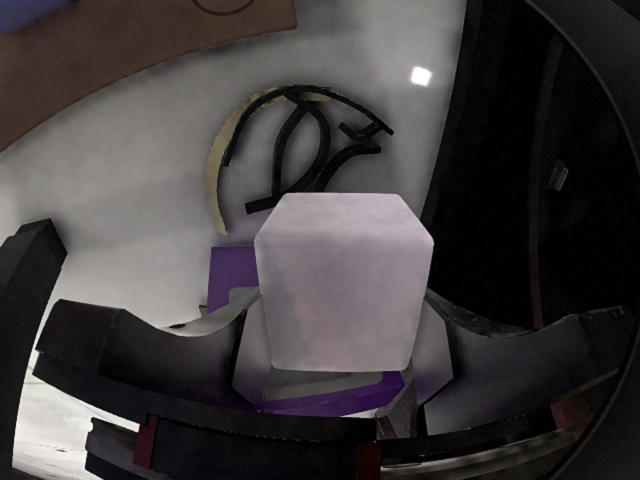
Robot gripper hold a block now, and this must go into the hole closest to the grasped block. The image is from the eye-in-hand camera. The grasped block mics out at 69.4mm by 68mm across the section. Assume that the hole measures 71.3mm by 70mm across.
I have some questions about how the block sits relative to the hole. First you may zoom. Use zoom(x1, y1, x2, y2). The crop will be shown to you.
zoom(140, 100, 520, 480)
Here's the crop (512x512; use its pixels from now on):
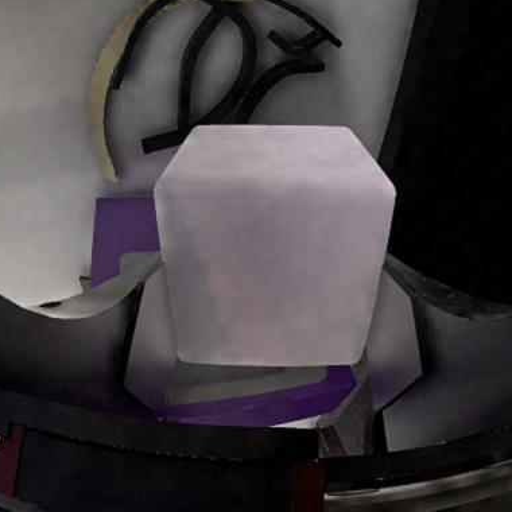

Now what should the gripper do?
Tilt the block's back end 10 deg right and 13 deg towards the camera, pivoting on its leading end. Roll it 17 deg counterclockwise, as seen from its back end. Shift the block 23.8 mm left and 2.3 mm away from the camera. Then guide it straight in.
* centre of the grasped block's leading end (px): x=269, y=311
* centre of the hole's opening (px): x=214, y=314
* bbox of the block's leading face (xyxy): [179, 267, 358, 366]
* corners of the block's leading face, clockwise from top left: x=203, y=267, x=334, y=268, x=358, y=366, x=179, y=364
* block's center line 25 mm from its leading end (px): x=271, y=264
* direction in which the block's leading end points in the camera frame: [0.01, 0.92, 0.39]
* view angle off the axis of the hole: 34 deg
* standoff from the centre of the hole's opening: 15.2 mm
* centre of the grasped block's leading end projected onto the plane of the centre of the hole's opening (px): x=263, y=329
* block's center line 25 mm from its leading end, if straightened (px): x=281, y=275
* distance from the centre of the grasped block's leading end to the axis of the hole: 23.9 mm
